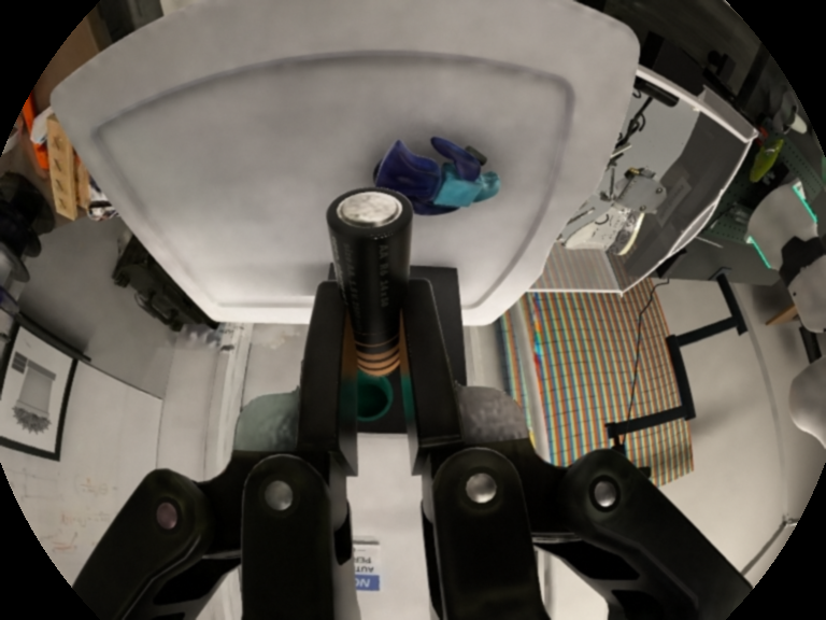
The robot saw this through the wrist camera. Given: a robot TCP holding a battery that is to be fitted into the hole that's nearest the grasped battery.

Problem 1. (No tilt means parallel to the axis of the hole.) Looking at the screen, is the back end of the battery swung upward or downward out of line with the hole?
upward

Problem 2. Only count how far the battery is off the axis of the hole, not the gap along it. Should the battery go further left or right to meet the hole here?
left

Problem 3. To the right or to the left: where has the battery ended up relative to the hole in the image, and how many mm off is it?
To the right, 5.0 mm

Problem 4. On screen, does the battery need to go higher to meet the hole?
No

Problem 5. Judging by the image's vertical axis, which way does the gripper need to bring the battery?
Down

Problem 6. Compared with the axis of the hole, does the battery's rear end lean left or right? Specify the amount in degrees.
left, 2°

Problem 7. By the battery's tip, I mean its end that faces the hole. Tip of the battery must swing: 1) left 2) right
1

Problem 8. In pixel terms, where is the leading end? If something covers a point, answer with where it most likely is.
[378, 357]

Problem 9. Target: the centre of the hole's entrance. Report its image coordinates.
[365, 394]

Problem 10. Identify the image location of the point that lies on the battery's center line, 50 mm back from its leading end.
[369, 210]

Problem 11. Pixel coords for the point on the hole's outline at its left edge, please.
[342, 393]

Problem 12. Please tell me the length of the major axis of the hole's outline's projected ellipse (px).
47 px

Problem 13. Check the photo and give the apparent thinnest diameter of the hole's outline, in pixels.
45 px

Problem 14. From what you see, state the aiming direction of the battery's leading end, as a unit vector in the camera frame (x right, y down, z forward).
[-0.06, 0.59, 0.81]

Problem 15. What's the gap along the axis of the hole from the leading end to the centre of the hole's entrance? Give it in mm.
Hard to tell when looking along the axis: roughly 20 to 32 mm. A look from the side would settle it.

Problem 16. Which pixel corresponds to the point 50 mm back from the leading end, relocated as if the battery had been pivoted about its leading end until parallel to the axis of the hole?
[377, 241]

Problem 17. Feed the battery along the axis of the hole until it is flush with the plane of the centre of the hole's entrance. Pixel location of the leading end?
[379, 381]
